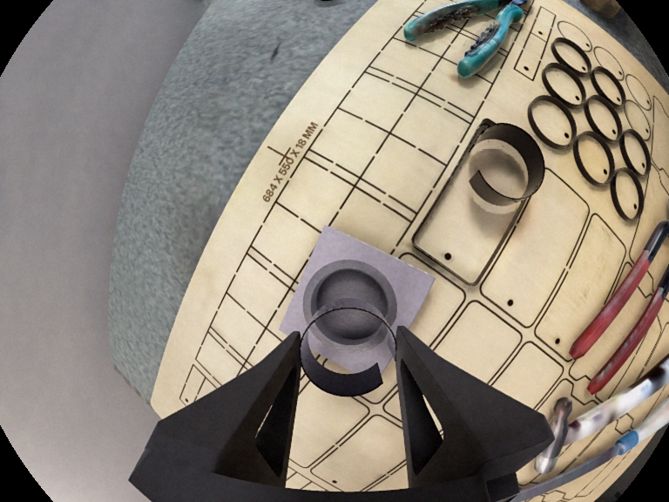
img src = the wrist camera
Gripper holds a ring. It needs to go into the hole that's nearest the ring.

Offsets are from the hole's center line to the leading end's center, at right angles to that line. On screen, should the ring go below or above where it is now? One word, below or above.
above

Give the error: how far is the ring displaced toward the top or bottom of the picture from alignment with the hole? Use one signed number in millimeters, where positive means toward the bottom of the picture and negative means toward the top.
+12.3 mm

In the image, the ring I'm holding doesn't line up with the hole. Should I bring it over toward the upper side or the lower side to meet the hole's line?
upper

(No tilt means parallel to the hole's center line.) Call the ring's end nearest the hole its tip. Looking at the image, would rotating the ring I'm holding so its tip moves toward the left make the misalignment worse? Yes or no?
Yes

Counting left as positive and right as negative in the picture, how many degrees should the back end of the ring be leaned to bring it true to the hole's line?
13°

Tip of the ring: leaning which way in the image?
Left

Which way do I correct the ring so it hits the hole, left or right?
left

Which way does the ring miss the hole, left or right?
right

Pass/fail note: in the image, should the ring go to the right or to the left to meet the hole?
To the left
